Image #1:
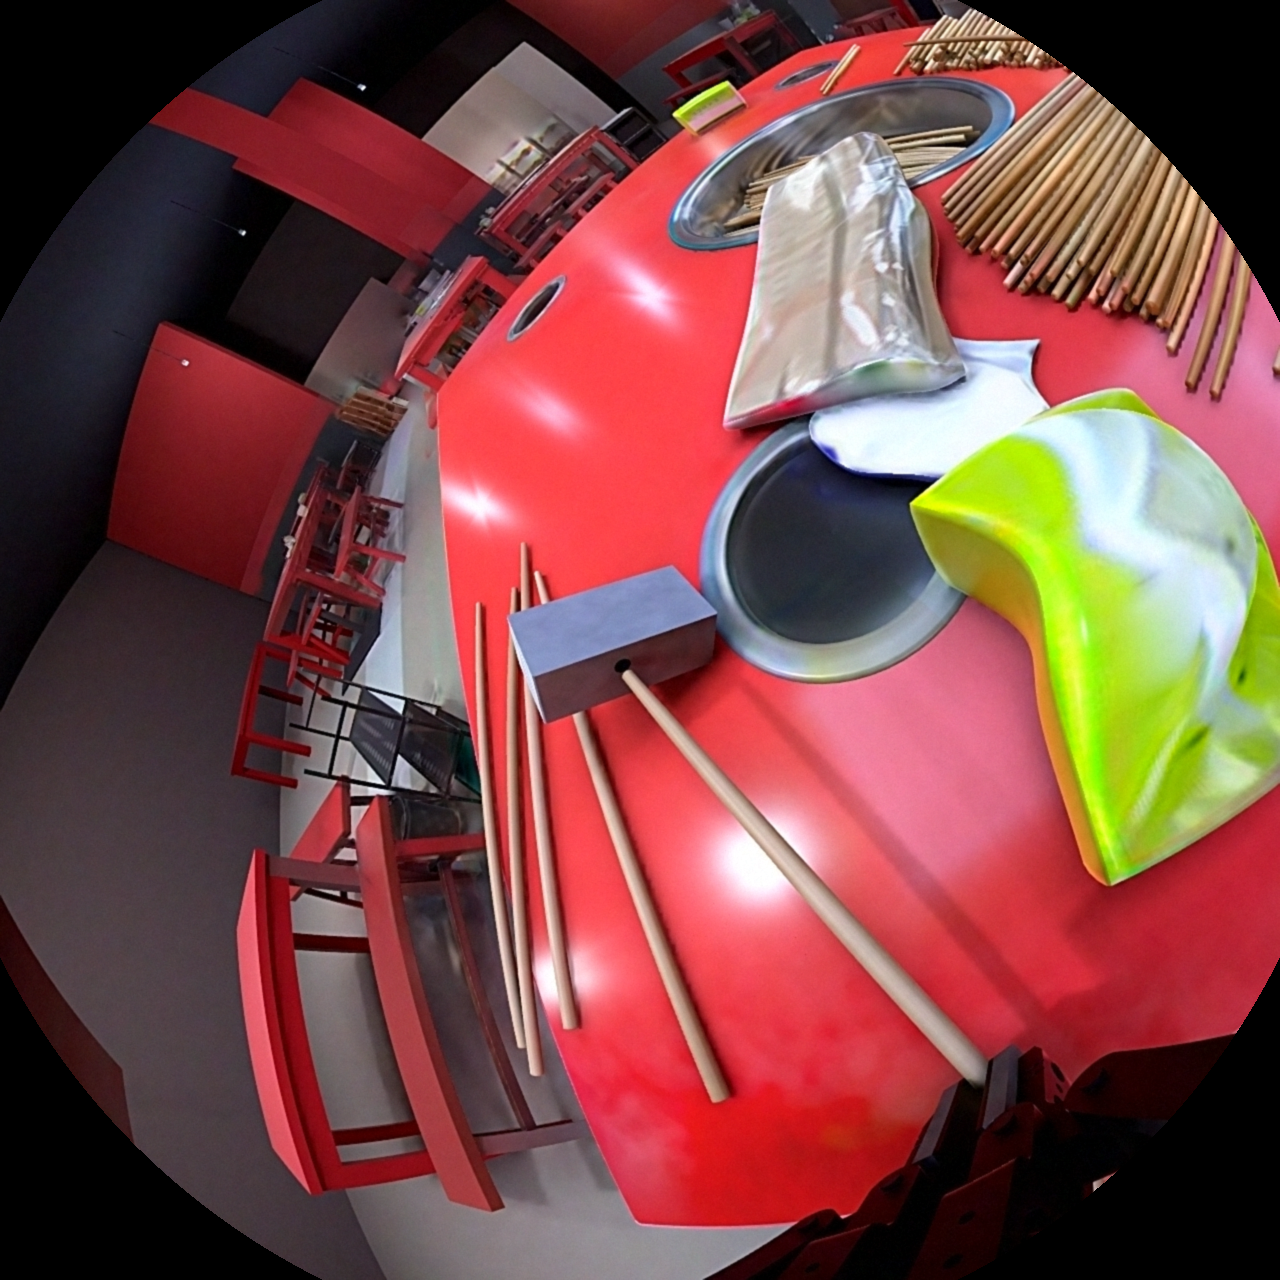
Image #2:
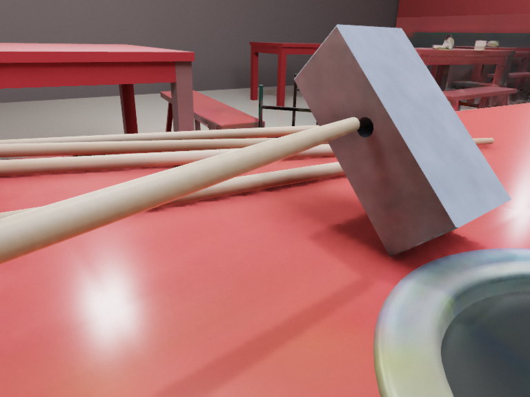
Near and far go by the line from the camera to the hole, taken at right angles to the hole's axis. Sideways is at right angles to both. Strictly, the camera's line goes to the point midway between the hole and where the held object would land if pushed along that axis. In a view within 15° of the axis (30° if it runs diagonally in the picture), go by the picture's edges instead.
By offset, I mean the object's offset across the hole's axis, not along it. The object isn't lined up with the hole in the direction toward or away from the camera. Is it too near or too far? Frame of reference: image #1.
Too near
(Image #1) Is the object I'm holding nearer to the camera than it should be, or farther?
It's nearer than it should be.
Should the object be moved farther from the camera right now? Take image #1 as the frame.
Yes
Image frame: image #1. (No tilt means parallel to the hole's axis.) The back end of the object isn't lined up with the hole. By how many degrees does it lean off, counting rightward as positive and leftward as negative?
+6°
